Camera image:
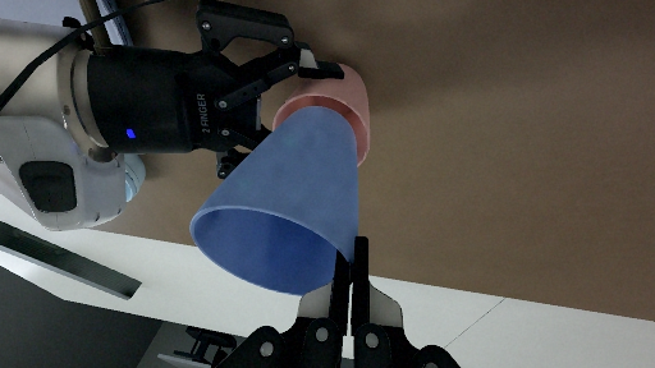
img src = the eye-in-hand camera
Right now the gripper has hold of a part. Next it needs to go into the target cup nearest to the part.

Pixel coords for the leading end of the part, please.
(320, 137)

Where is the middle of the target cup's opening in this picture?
(320, 141)

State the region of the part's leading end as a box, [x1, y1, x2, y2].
[286, 105, 355, 164]

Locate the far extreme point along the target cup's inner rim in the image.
(309, 173)

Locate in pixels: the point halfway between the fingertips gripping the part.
(353, 246)

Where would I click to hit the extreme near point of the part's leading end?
(330, 107)

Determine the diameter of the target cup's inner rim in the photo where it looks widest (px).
94

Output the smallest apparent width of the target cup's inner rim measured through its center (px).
77

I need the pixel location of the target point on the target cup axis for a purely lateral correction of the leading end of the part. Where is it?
(319, 142)

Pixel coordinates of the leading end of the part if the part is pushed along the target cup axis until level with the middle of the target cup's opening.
(320, 136)

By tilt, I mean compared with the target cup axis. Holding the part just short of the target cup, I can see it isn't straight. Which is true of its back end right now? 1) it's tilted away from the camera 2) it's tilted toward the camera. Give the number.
1

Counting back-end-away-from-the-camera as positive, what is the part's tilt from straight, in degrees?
2 degrees

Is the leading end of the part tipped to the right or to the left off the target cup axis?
right

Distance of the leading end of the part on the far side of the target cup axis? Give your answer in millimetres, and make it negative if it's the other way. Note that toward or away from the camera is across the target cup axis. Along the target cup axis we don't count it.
-4.6

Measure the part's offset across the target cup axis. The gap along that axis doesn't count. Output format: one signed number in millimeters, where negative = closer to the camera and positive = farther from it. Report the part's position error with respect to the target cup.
-4.6
